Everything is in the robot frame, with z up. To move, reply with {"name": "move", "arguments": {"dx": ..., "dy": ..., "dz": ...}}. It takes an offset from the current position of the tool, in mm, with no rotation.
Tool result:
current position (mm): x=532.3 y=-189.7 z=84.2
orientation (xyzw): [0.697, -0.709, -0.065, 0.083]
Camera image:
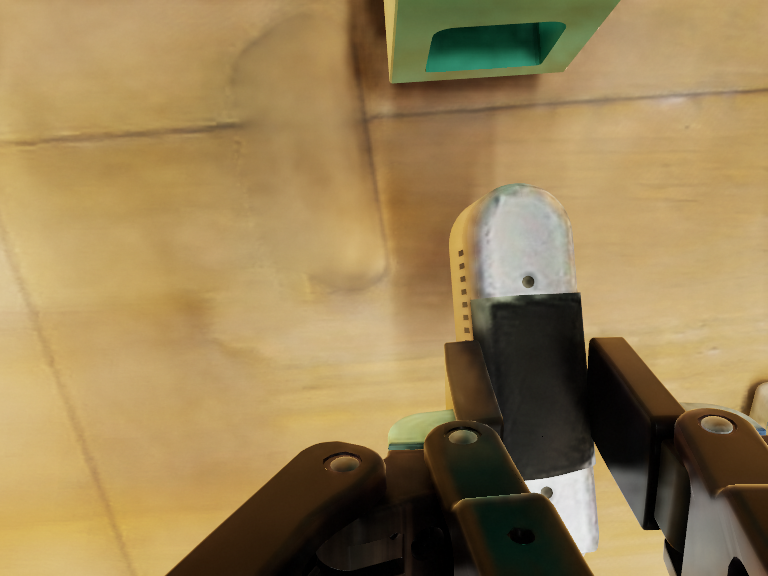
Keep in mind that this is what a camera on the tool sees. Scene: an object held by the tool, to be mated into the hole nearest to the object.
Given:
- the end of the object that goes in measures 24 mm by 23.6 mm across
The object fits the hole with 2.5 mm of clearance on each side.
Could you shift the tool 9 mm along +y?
{"name": "move", "arguments": {"dx": 0.0, "dy": 9.0, "dz": 0.0}}

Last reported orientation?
[0.697, -0.709, -0.065, 0.083]
